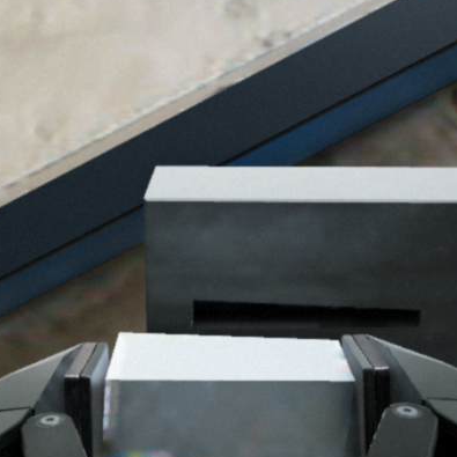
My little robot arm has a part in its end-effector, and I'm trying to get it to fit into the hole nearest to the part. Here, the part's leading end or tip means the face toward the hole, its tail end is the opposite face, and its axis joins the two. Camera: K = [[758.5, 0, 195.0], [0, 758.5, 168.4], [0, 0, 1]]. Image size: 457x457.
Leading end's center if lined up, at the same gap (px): [312, 341]
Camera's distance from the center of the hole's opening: 18.3 cm
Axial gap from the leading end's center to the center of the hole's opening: 14.5 mm
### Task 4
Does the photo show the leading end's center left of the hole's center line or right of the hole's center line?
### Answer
Left
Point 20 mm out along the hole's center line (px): [315, 353]
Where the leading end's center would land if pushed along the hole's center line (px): [227, 310]
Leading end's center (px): [228, 337]
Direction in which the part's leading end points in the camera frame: [0.05, -0.23, 0.97]
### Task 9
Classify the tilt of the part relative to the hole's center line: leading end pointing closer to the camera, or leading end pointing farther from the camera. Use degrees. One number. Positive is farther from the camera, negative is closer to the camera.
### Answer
0
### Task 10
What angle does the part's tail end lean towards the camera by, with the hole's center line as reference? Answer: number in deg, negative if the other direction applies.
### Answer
0
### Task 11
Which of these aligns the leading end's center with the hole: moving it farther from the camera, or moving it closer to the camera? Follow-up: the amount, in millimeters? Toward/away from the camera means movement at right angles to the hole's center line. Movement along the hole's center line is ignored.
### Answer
Farther, 3.2 mm
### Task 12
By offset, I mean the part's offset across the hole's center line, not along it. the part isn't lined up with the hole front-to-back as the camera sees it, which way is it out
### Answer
forward, toward the camera
